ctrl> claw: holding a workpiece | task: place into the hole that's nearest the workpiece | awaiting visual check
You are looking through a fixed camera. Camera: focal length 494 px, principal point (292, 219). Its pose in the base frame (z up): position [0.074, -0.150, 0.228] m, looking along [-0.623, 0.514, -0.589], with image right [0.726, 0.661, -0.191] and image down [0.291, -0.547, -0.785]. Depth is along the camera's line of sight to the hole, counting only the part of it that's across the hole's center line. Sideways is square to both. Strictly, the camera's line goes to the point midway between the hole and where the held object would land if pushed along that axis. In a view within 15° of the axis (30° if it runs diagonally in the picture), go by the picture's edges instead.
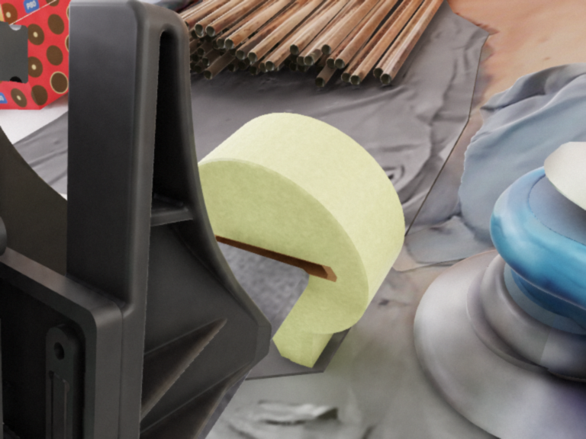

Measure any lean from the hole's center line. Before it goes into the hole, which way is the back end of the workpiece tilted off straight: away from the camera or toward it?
The back end is tilted 5° away from the camera.

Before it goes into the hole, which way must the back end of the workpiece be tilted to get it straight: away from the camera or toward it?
The back end must be tilted 5° toward the camera.

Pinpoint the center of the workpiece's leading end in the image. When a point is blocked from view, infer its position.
(254, 253)

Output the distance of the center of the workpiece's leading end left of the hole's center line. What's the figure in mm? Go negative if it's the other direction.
4

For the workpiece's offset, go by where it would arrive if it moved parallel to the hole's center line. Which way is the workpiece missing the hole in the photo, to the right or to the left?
It's missing it to the left.

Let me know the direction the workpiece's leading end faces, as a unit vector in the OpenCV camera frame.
[0.51, -0.66, 0.56]

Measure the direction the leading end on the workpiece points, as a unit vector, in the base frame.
[-0.17, 0.98, 0.09]

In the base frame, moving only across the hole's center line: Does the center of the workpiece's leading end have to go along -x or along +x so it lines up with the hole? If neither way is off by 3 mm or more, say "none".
none

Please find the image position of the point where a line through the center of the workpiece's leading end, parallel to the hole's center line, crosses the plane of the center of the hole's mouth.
(261, 244)

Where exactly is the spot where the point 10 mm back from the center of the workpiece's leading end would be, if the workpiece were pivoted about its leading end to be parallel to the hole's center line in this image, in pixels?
(240, 268)

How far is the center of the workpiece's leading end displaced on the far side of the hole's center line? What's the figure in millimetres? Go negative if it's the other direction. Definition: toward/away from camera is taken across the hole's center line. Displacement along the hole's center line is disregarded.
-5

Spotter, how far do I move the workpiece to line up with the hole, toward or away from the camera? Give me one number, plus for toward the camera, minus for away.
-5 mm

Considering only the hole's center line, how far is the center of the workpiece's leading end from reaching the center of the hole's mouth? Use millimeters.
6 mm

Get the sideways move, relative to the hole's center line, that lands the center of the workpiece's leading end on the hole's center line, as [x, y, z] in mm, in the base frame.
[0.1, 0.0, -6.2]

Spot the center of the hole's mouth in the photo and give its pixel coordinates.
(265, 255)
